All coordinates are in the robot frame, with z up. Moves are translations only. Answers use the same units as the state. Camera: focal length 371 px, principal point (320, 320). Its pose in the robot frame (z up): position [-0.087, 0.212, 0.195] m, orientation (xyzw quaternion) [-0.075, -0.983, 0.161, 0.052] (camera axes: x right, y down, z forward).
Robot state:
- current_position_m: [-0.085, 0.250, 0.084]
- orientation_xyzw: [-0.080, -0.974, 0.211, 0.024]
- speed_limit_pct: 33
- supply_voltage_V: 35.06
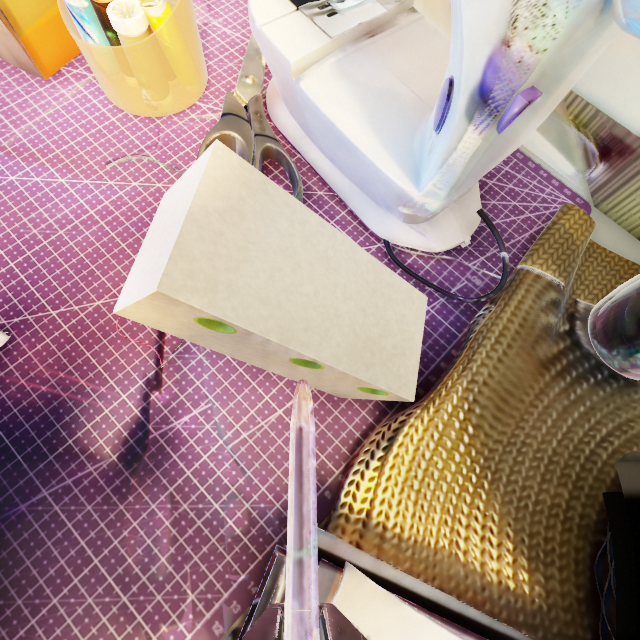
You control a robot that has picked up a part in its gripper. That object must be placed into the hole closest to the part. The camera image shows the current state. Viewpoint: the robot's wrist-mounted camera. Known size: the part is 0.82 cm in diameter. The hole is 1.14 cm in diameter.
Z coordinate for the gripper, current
0.084
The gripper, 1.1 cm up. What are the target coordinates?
[-0.085, 0.250, 0.095]
